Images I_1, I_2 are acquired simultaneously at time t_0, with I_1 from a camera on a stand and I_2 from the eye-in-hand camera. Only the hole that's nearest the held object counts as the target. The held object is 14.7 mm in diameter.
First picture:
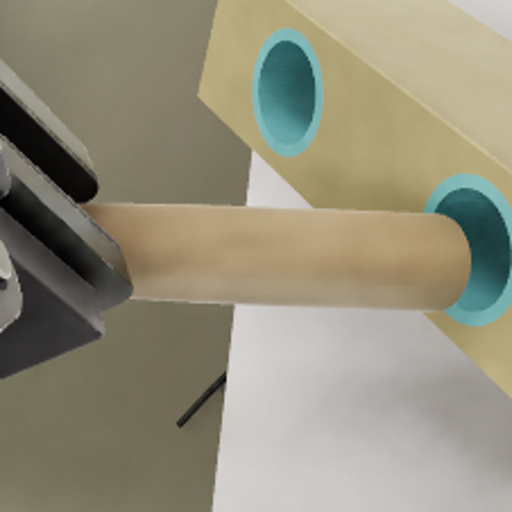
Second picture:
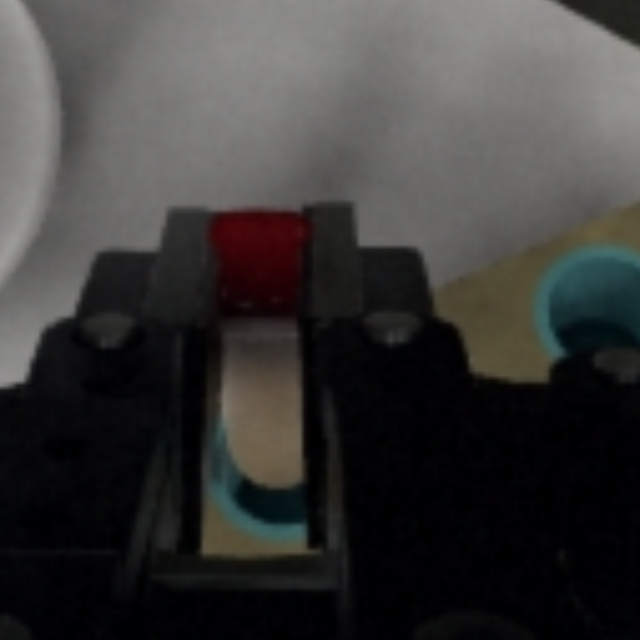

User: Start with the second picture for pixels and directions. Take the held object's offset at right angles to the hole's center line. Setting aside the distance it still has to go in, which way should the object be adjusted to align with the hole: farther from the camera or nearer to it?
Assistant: Nearer

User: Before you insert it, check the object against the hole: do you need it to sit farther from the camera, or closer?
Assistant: Closer

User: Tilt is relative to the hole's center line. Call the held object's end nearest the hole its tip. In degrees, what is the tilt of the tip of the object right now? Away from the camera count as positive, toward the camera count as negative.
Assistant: +9°
